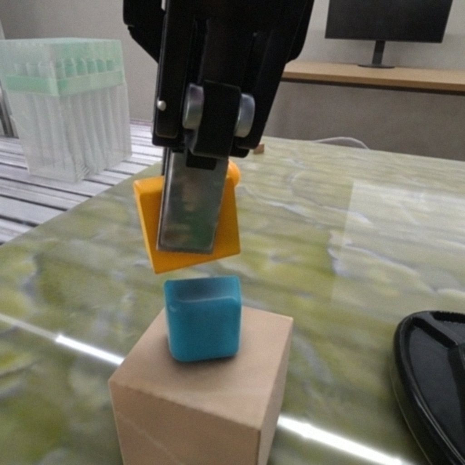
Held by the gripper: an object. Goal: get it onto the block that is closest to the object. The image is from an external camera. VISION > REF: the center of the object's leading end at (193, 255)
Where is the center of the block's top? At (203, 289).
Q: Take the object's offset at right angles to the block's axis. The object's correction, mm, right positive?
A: 3.8 mm
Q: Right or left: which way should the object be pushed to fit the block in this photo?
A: It should be pushed to the right.
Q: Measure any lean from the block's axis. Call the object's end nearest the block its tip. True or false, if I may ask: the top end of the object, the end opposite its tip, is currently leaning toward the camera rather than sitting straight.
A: False
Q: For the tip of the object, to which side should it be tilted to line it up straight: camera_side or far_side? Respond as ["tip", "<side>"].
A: ["tip", "far_side"]
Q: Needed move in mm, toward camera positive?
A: 7.6 mm
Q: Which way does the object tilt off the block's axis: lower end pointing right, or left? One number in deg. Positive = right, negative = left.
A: 7
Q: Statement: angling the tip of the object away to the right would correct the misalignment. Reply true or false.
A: false
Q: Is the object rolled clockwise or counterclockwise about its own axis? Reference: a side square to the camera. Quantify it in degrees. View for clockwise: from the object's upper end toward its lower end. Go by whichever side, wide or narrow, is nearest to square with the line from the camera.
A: counterclockwise, 10°
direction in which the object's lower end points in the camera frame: [0.10, 0.91, 0.40]
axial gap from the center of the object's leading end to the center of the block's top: 10.9 mm
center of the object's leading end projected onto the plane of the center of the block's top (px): (193, 278)
